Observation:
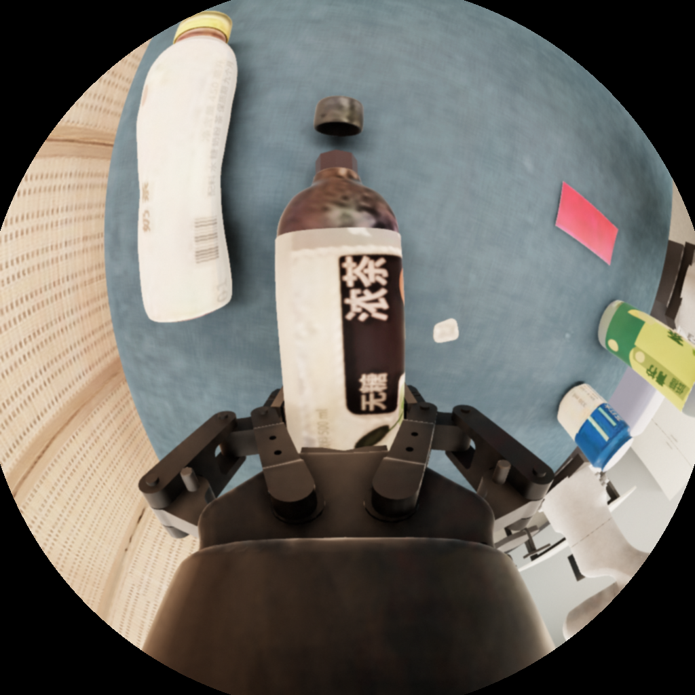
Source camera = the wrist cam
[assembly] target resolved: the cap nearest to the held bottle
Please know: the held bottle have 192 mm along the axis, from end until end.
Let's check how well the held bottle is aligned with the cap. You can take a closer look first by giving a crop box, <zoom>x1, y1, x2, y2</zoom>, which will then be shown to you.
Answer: <zoom>240, 50, 490, 300</zoom>
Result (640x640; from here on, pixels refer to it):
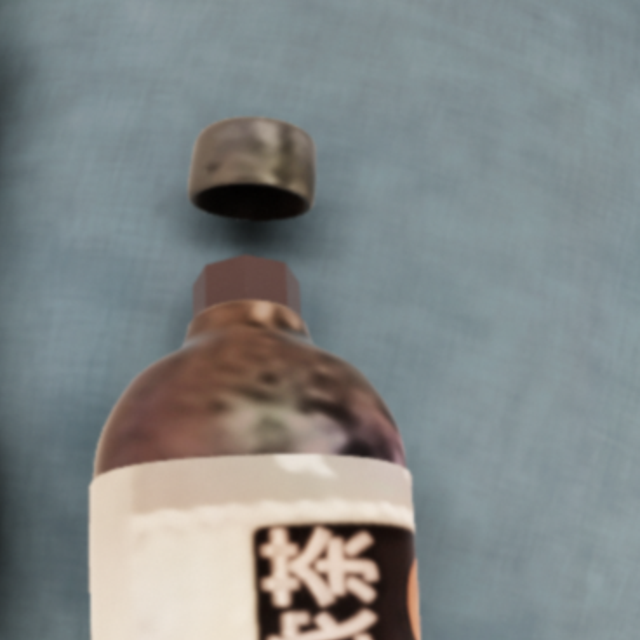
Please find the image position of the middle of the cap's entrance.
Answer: (250, 202)
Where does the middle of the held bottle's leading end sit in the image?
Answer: (245, 283)
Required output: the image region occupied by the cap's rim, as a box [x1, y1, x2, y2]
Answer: [195, 183, 305, 220]
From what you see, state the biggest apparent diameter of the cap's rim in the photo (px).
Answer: 110 px
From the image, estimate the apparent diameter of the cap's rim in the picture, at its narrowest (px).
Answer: 36 px
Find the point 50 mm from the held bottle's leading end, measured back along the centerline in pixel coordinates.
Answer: (251, 488)
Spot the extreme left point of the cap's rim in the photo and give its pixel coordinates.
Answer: (194, 200)
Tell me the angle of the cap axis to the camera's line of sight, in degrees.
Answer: 68°
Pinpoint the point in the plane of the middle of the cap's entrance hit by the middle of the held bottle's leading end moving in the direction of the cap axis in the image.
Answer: (253, 202)
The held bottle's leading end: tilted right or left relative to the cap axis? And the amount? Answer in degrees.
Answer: Left, 5°
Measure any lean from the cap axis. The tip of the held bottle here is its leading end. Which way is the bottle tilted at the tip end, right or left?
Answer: Left
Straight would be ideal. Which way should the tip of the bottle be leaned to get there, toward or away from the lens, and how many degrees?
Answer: Toward the lens, 19°
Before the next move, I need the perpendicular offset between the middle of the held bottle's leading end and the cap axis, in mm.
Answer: 0.7 mm
